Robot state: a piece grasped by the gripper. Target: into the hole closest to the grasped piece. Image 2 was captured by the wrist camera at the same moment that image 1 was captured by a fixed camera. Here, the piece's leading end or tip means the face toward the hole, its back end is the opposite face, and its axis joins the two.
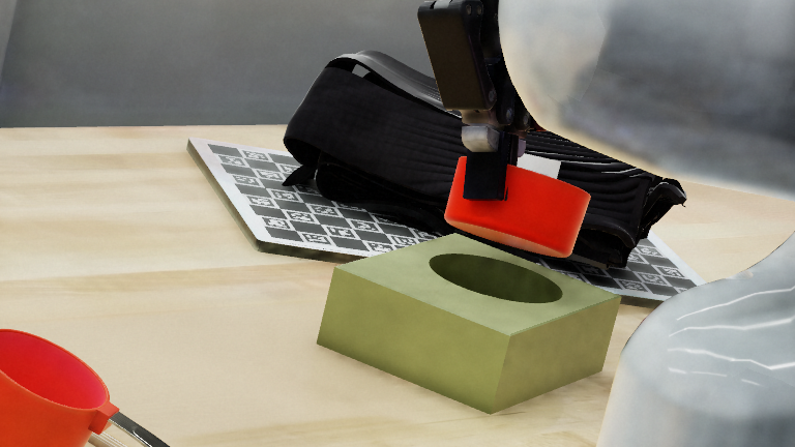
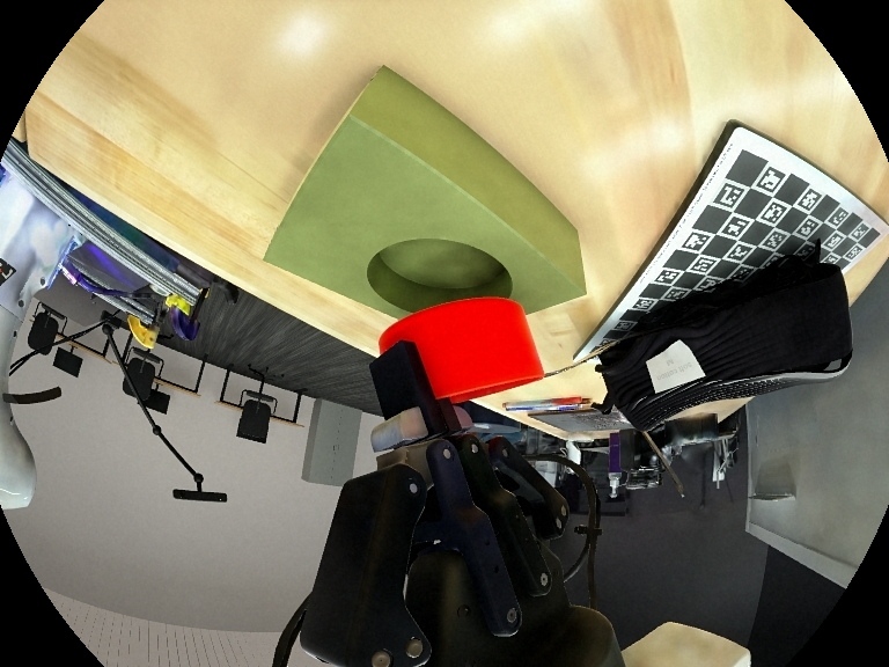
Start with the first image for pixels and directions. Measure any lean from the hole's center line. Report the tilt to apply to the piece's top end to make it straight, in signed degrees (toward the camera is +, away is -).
+20°

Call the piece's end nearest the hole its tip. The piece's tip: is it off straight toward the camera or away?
Toward, by 20°.

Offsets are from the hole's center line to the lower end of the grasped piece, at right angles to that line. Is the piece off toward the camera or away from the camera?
away from the camera

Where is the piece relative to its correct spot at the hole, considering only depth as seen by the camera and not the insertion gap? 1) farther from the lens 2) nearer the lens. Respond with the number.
1

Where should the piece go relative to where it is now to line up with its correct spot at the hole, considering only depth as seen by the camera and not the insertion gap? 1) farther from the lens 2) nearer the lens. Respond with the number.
2

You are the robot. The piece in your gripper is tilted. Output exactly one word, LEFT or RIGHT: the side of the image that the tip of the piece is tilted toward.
LEFT

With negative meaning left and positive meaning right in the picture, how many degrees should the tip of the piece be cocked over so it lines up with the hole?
2°
